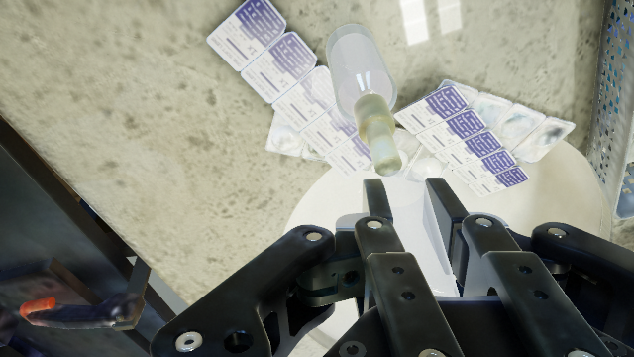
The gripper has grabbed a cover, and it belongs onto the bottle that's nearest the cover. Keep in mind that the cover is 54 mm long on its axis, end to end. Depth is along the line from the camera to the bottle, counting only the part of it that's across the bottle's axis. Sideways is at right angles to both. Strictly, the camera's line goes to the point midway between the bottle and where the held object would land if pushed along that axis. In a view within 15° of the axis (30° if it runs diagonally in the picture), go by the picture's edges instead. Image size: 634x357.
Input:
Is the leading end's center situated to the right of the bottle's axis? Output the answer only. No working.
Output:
Yes

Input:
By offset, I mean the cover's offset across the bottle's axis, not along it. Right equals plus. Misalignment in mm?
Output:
1.5 mm

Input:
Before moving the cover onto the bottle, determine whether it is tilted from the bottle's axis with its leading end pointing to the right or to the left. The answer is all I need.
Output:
Right

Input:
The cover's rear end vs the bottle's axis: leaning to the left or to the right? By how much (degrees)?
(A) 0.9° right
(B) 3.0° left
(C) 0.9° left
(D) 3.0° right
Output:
B

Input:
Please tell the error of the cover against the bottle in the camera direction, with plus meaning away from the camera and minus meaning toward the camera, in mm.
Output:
+1.9 mm
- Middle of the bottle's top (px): [388, 167]
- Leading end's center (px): [399, 189]
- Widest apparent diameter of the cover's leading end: 53 px
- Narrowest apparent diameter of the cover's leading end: 37 px
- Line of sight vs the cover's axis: 43.6°
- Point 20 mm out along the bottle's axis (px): [398, 198]
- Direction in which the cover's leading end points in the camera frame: [-0.01, -0.65, 0.76]
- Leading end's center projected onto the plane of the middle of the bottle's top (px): [393, 169]
